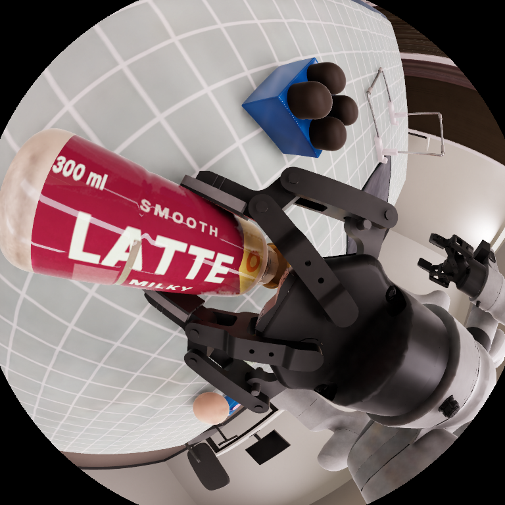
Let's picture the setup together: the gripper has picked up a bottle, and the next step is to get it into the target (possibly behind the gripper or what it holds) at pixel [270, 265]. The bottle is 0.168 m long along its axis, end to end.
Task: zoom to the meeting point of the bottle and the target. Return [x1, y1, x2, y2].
[70, 130, 330, 390]
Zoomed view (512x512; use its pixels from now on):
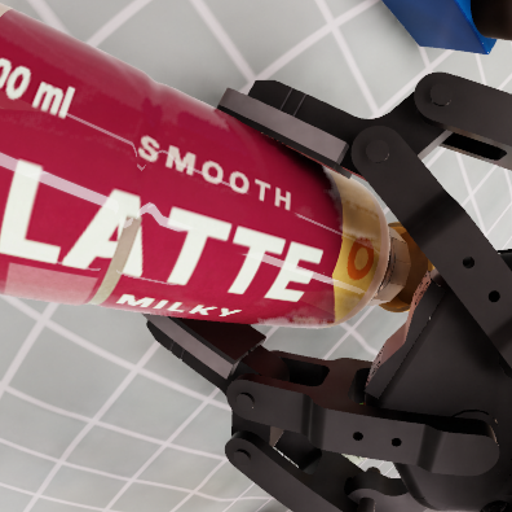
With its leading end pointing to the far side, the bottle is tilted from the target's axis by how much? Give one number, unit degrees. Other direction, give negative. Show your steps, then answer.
If it were straight, the bottle would be seen about 43° from end-on
It's seen about 33° from end-on
Its tail end leans 43 - 33 = 10° to the near side, so its leading end points to the far side
Answer: 10
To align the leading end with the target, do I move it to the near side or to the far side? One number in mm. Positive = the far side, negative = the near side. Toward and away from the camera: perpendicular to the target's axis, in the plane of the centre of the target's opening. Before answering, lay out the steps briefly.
Leading end at (374, 265), target at (394, 267)
Gap along the axis ≈ 10.0 mm
Pushed straight in, it lands at (389, 265)
Its miss has a component of 5.1 px to the far side
Scale that way ≈ 1.68 px/mm
Offset = 5.1 / 1.68 = 3.0 mm
Answer: -3.0
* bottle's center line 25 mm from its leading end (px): (340, 255)
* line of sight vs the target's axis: 40°
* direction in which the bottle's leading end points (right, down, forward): [0.56, 0.20, 0.80]
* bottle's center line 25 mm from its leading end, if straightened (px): (330, 264)
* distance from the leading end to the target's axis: 3.1 mm
